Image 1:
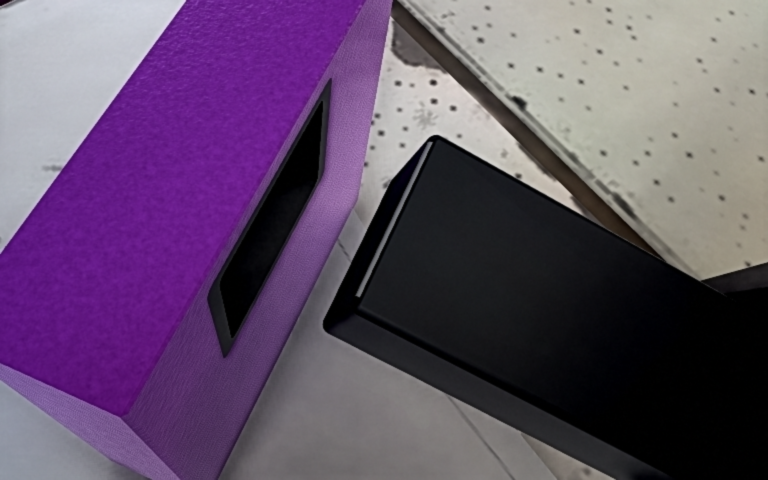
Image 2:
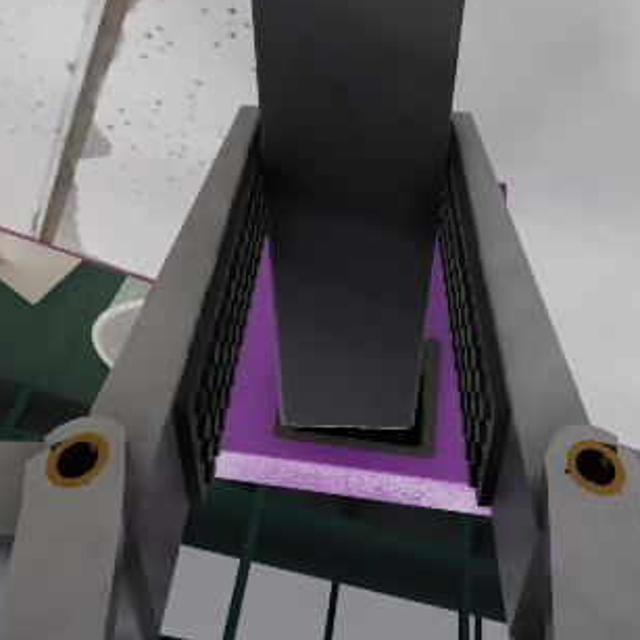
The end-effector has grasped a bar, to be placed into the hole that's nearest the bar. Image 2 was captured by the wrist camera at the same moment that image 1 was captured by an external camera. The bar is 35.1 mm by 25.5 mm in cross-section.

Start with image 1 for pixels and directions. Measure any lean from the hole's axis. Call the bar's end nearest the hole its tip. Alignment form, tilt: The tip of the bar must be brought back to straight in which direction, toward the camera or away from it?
The tip must be brought back 12° away from the camera.
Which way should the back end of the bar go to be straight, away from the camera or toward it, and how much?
Toward the camera, 12 degrees.
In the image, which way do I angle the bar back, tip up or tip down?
Tip down
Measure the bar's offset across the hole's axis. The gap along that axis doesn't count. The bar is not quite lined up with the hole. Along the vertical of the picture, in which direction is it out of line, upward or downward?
Upward
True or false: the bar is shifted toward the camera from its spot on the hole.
True
